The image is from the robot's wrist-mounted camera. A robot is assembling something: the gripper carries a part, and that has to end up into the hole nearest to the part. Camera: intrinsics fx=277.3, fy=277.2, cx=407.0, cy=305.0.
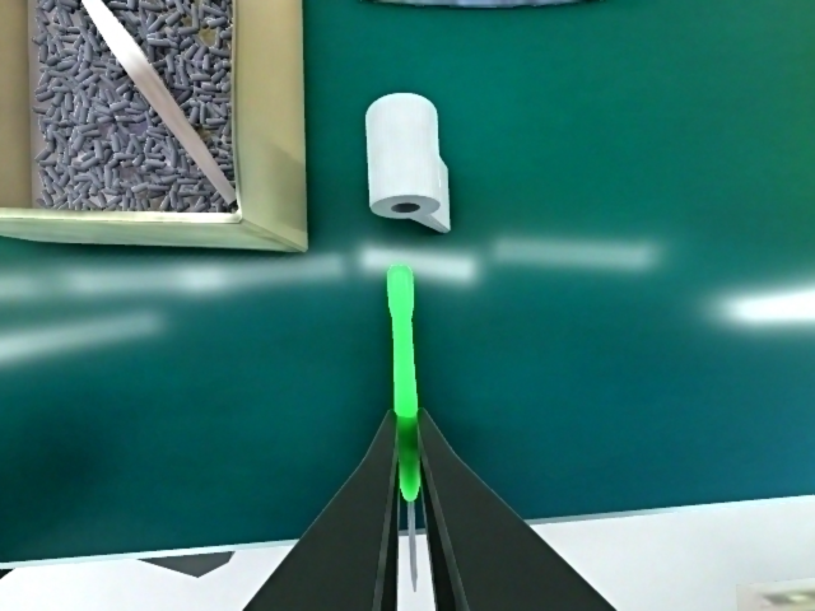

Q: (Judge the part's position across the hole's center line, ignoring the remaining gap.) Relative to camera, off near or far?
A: Far
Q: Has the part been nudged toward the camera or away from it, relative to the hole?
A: Away from it
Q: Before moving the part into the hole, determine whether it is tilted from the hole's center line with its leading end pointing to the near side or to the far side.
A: Near side
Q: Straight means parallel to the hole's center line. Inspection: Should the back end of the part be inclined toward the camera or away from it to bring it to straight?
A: The back end should be inclined 7.9° toward the camera.
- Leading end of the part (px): (399, 265)
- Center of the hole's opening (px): (405, 208)
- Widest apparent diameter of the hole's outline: 29 px
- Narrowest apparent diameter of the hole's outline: 10 px
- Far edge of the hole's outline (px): (405, 212)
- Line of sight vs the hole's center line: 71.7 deg
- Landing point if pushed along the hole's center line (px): (397, 212)
